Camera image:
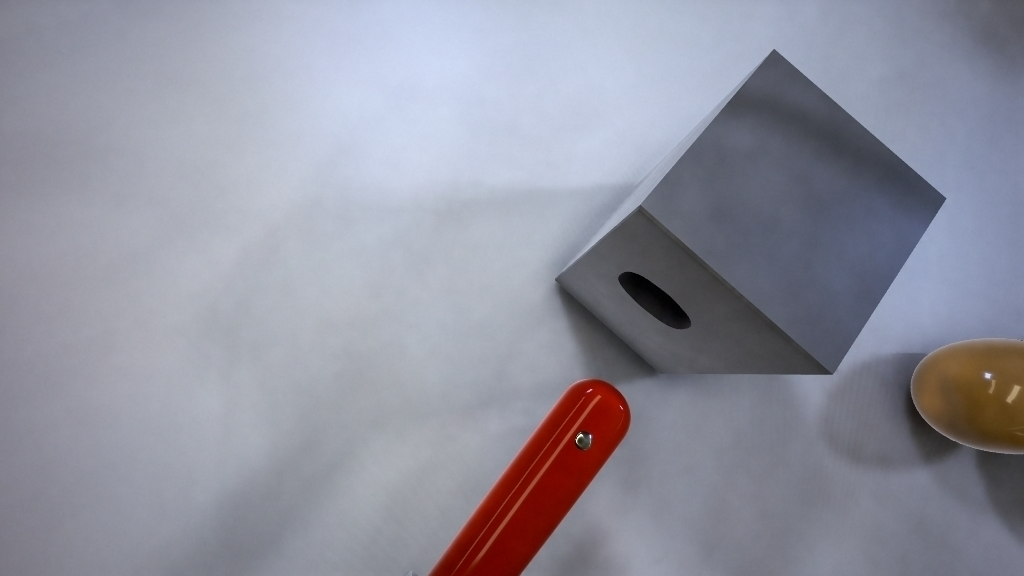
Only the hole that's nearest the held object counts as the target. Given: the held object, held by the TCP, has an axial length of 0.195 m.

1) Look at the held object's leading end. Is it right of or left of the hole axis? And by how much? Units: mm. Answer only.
6.2 mm right
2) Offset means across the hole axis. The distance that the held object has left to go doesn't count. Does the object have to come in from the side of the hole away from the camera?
No
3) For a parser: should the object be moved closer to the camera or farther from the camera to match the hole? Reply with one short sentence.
It should be moved farther from the camera.
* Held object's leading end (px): (614, 387)
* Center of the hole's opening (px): (653, 301)
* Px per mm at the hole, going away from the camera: 1.3
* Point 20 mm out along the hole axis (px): (613, 352)
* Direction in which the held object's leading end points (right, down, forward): [0.64, -0.73, 0.22]
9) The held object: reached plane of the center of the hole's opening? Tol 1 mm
No
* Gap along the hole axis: 28.7 mm
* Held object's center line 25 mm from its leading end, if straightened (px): (556, 462)
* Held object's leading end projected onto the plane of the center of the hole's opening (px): (674, 309)
